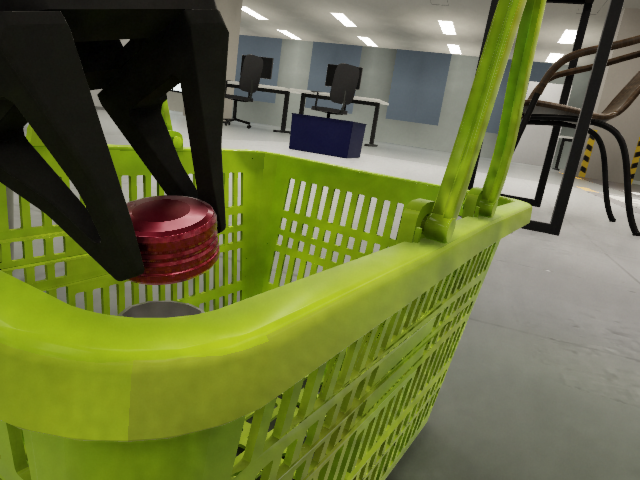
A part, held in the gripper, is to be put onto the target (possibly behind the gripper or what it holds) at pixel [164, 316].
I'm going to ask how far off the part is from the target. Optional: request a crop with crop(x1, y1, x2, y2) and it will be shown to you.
crop(60, 150, 270, 360)
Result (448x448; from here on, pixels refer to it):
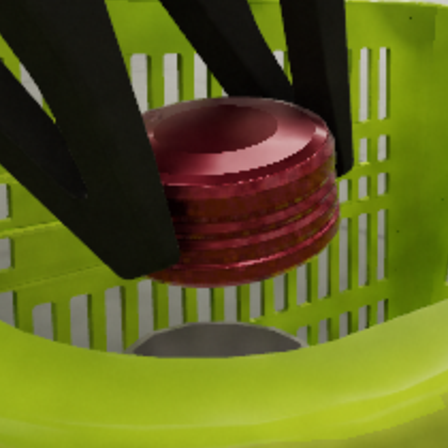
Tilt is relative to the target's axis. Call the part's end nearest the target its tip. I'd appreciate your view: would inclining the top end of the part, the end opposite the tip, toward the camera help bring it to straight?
No
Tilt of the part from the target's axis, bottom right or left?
right
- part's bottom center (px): (229, 232)
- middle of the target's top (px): (222, 355)
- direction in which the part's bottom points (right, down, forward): [-0.03, 0.89, 0.46]
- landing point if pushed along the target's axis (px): (221, 354)
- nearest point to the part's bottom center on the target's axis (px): (231, 233)
